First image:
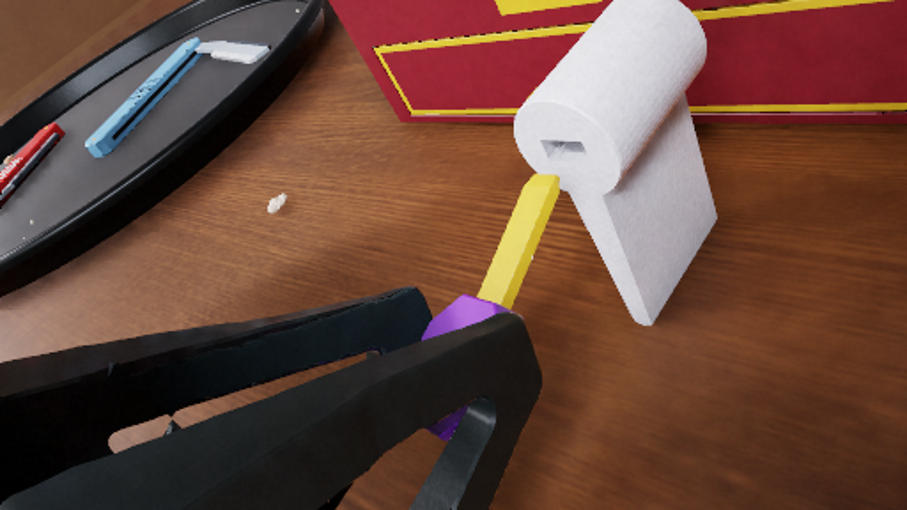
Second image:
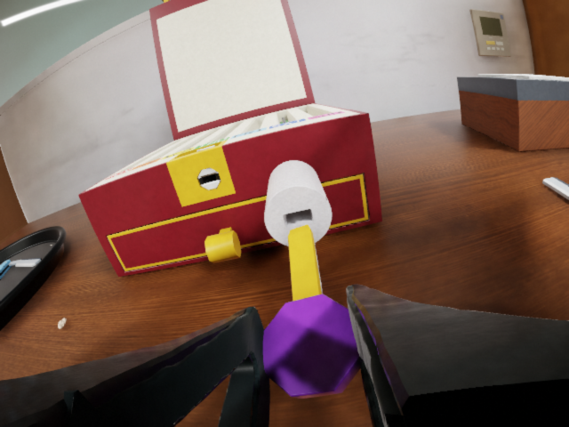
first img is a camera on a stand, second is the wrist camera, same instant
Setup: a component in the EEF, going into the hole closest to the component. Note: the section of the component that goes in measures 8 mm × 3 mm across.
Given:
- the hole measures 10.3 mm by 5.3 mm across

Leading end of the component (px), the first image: (547, 175)
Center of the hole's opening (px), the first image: (564, 151)
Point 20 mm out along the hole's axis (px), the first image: (510, 220)
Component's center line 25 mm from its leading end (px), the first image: (498, 292)
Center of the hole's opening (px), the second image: (298, 218)
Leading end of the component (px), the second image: (299, 227)
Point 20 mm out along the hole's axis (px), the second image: (302, 247)
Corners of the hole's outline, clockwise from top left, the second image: (282, 214), (311, 208), (313, 221), (285, 227)
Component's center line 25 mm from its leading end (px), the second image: (307, 295)
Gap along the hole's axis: 6.8 mm
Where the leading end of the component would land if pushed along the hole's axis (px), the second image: (298, 219)
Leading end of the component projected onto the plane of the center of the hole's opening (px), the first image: (565, 152)

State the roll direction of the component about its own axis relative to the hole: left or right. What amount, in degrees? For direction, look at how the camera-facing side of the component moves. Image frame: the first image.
12 degrees left

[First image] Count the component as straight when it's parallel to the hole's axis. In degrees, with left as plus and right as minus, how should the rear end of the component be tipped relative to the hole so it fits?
+15°

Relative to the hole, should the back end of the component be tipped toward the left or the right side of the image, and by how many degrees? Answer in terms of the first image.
Toward the left side, 15 degrees

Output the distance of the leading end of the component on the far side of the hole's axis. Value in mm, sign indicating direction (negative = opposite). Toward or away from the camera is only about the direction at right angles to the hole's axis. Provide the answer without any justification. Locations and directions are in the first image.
0.3

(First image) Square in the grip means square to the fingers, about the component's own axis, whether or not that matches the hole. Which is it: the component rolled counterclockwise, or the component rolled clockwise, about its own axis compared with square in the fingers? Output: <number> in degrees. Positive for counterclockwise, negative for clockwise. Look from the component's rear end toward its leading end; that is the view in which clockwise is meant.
10

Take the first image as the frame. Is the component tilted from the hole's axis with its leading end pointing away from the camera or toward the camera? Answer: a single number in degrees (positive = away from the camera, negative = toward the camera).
-17

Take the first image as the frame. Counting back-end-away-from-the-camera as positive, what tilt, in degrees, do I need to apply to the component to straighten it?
-17 degrees
